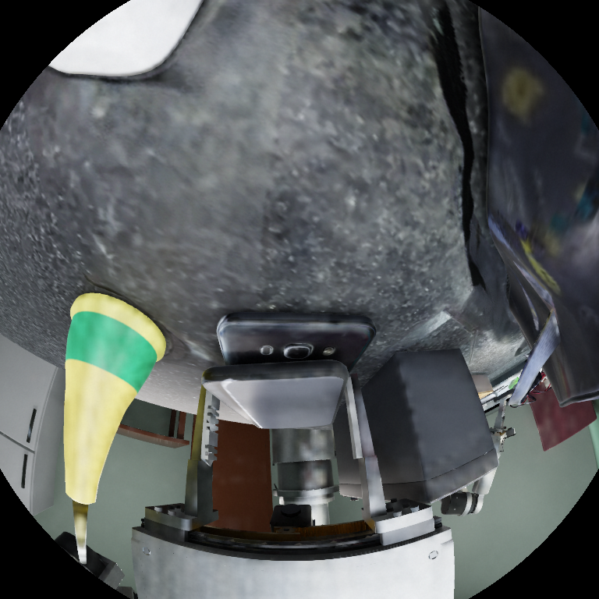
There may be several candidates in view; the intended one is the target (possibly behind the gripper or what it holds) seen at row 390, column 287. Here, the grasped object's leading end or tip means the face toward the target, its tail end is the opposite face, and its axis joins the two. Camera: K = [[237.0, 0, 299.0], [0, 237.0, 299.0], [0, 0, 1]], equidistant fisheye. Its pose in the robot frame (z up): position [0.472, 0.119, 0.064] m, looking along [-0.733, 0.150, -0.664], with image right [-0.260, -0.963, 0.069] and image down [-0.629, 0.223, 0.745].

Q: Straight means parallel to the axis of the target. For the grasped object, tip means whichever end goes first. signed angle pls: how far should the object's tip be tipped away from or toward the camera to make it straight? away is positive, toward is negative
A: +2°

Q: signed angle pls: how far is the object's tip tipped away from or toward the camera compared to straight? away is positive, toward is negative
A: -2°

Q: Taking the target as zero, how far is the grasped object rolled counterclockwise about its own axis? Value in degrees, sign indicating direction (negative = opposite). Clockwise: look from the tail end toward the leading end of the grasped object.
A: 12

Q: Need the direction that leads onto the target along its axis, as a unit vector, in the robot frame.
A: [0.00, 0.00, -1.00]

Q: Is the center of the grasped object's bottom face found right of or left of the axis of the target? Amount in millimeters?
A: Left, 0.8 mm

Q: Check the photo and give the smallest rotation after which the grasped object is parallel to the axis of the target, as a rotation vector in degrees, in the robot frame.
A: [1, 2, 0]

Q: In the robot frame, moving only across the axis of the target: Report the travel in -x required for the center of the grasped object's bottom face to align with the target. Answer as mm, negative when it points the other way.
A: -11.9

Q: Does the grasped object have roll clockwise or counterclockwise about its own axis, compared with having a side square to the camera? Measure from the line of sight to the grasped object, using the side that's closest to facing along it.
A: Counterclockwise

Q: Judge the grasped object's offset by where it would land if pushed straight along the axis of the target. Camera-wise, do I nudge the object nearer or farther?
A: nearer

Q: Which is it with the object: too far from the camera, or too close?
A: Too far from the camera, 12.6 mm.

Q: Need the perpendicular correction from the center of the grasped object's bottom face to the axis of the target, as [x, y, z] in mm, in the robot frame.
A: [11.9, -4.4, 0.0]

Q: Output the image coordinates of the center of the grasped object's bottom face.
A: (286, 401)

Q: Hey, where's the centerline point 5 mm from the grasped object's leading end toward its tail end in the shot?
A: (287, 408)

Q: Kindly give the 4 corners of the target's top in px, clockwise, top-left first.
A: (217, 327), (379, 330), (317, 414), (243, 415)

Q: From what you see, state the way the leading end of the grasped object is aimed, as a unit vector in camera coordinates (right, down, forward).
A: [-0.05, -0.77, 0.64]

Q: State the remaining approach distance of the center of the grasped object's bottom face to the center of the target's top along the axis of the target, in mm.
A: 4.0 mm

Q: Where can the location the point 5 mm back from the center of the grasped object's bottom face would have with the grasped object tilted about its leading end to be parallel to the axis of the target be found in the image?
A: (287, 408)

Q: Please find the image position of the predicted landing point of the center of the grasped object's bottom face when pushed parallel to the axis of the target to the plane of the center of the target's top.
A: (286, 396)

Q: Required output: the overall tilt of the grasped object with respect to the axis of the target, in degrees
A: 2 deg
